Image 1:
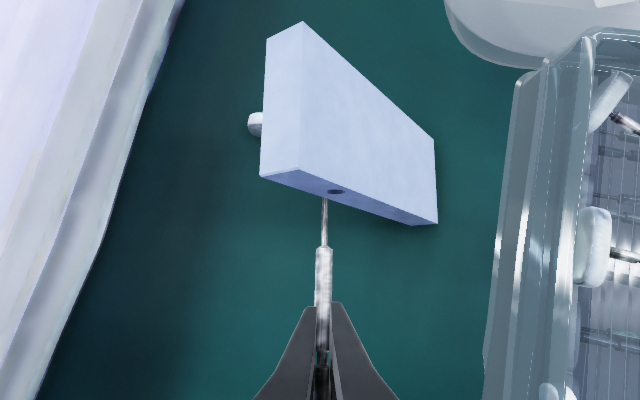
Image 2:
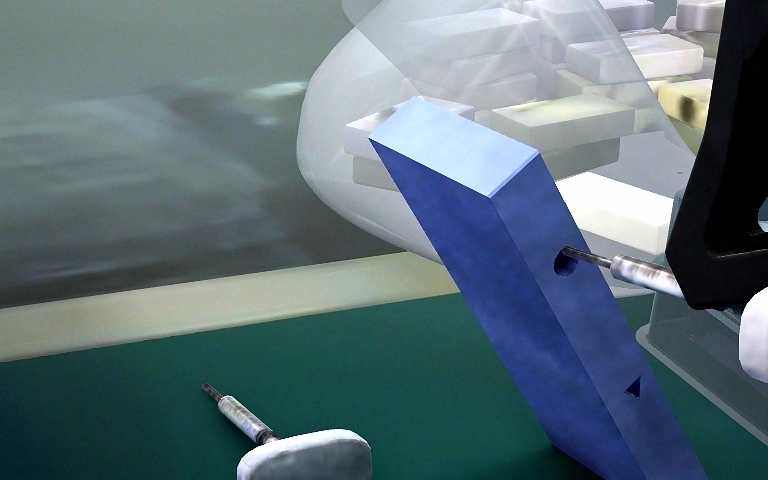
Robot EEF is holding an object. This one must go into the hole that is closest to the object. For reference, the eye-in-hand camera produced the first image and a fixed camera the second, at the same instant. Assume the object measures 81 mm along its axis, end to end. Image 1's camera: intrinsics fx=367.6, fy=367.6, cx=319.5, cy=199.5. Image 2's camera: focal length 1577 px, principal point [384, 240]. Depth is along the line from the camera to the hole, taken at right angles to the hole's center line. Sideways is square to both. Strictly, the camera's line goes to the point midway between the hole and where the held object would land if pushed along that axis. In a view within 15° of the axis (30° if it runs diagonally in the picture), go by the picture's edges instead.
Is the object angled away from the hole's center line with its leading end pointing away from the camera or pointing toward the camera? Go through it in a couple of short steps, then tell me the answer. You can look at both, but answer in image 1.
Leading end at [325, 197]
50 mm back along its center line: [322, 347]
If it were straight, that would be at [323, 345]
The difference has a component of 3.7 px toward the camera
At about 0.55 px/mm, that's 3.7 / 0.55 = 6.7 mm
Its rear end leans asin(6.7 / 50) = 8° that way, so its leading end points away from the camera
Answer: away

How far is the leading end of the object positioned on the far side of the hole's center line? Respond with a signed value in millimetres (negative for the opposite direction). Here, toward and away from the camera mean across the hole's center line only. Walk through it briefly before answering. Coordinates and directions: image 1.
Image 1: leading end at [325, 197], hole at [335, 191]
Image 2: leading end at [565, 250], hole at [566, 262]
Let g be the gap along the axis, d the offset away from image 1's camera, and s the offset to the right in image 1
s ≈ -3.6 mm
In image 1 it looks 2.0 mm out along the axis: 0.97 g + 0.24 d = 2.0
In image 2 it looks -2.3 mm across the axis (down is positive): 0.87 d - 0.49 s = -2.3
Solving: g = 3.2 mm, d = -4.7 mm
Answer: -4.7

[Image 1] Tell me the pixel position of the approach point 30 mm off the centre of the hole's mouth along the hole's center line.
[334, 274]

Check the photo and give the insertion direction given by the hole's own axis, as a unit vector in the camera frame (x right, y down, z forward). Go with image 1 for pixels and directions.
[0.02, -0.98, 0.21]

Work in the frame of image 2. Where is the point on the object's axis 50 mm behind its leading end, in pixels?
[720, 297]

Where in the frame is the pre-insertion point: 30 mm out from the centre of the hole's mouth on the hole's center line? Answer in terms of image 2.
[652, 306]

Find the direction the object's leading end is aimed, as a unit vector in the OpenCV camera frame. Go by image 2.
[-0.54, -0.19, 0.82]

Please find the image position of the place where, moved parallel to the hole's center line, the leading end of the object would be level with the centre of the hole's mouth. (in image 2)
[556, 245]

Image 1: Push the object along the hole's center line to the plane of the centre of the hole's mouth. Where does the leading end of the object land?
[325, 188]
